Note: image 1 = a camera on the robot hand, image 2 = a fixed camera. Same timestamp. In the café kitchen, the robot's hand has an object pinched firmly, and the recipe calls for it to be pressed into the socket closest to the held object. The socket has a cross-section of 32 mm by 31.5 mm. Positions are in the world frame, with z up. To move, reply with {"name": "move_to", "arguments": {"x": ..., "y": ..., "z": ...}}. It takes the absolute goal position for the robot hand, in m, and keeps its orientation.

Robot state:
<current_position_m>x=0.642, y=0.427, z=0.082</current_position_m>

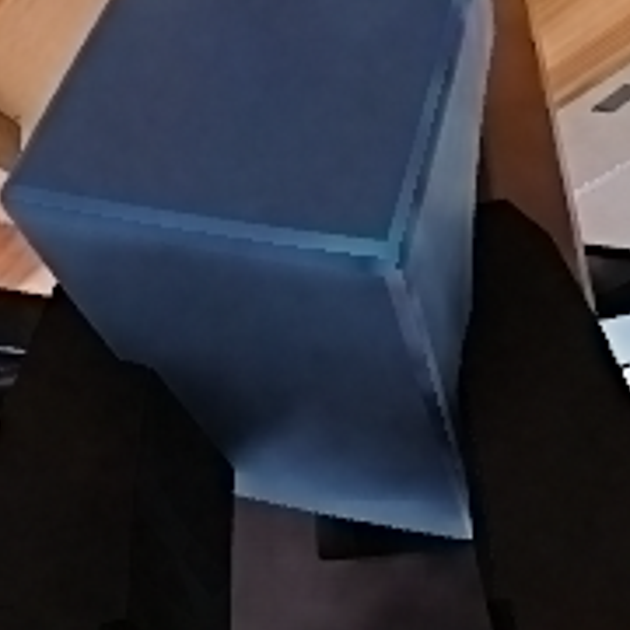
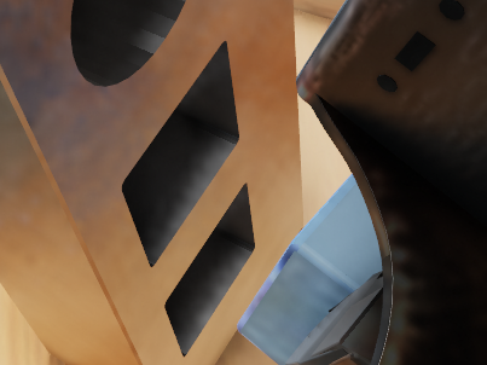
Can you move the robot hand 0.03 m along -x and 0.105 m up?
{"name": "move_to", "arguments": {"x": 0.612, "y": 0.427, "z": 0.187}}
